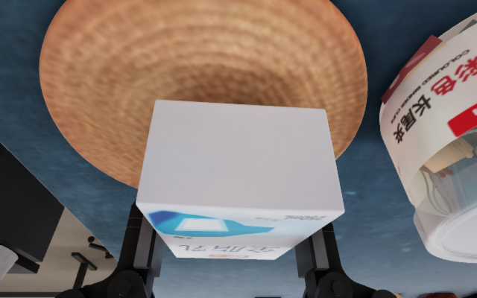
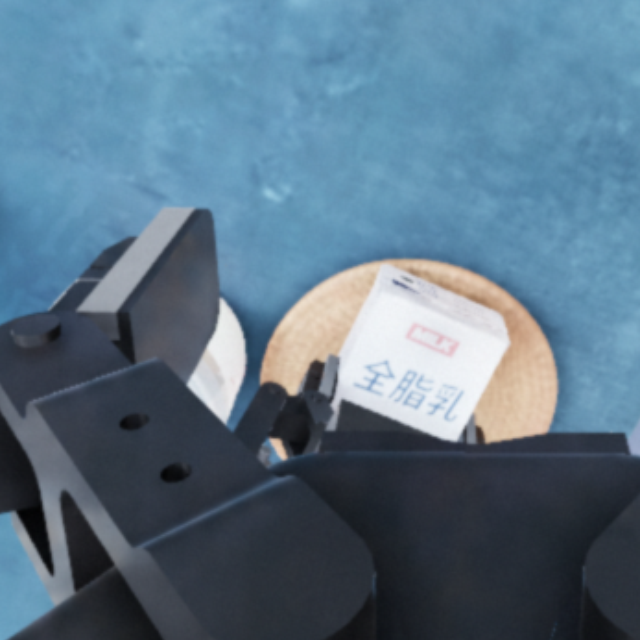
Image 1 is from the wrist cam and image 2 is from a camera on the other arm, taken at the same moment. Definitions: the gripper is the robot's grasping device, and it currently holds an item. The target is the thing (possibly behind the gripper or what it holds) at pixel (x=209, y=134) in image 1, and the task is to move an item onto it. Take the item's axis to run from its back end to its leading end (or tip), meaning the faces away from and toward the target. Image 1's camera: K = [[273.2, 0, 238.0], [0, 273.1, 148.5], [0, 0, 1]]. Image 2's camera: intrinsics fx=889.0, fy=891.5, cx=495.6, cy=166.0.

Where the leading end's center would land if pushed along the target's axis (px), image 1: (232, 152)
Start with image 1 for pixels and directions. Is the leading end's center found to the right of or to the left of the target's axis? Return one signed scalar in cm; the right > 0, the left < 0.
1.26
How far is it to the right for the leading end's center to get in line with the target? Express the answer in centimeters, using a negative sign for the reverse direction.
-1.26
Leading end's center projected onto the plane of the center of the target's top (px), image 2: (397, 369)
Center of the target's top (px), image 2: (408, 400)
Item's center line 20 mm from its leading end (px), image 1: (232, 202)
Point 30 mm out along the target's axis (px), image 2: (404, 436)
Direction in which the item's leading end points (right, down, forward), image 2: [-0.10, -0.22, 0.97]
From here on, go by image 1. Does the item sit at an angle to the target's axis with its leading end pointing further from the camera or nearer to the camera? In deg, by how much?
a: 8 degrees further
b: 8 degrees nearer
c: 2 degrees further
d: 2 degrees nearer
b
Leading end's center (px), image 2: (396, 379)
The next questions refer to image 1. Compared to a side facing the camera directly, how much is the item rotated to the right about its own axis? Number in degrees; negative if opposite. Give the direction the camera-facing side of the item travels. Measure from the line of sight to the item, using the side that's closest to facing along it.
4
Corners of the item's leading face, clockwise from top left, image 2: (384, 261), (500, 312), (407, 489), (293, 444)
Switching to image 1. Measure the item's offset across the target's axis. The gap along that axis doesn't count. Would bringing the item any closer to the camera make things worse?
No
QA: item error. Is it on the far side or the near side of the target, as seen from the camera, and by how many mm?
Far side, 14.7 mm
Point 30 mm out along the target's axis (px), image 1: (206, 185)
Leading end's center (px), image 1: (232, 166)
